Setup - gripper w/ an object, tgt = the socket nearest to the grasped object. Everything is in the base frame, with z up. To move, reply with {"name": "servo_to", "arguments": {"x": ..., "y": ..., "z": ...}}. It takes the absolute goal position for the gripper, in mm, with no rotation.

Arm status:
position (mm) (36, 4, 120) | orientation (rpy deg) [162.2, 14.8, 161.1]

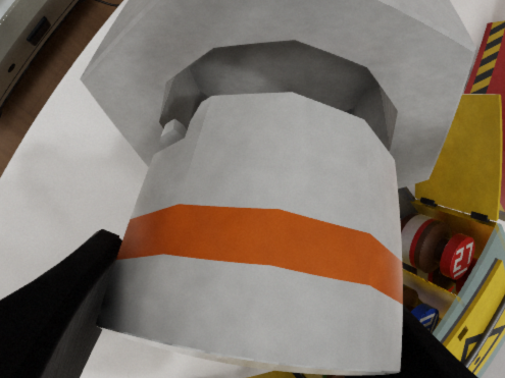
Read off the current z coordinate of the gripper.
120
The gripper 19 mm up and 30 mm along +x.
{"name": "servo_to", "arguments": {"x": 66, "y": 4, "z": 139}}
